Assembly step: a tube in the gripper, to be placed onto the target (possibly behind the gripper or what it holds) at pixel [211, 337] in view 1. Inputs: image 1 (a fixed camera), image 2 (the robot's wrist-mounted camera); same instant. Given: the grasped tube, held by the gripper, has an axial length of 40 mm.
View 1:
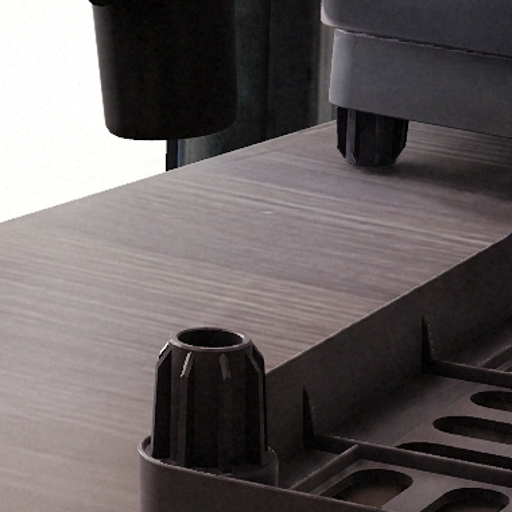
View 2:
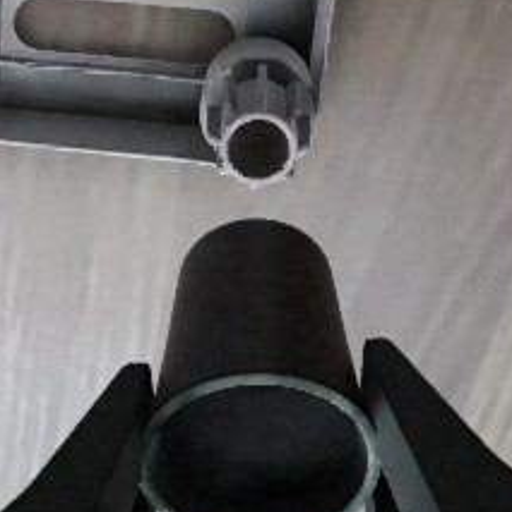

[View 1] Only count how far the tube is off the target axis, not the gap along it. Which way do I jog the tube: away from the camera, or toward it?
toward
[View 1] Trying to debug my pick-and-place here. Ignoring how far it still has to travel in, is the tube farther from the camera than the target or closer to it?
Farther
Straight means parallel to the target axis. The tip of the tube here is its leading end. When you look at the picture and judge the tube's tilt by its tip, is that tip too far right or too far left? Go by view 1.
The tip is too far right.
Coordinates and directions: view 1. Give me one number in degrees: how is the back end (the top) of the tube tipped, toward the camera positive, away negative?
-2°
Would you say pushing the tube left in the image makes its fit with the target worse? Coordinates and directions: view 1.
Yes
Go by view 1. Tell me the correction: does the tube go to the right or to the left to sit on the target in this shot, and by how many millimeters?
To the right, 7.6 millimeters
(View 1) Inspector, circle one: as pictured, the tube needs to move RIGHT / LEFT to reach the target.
Right
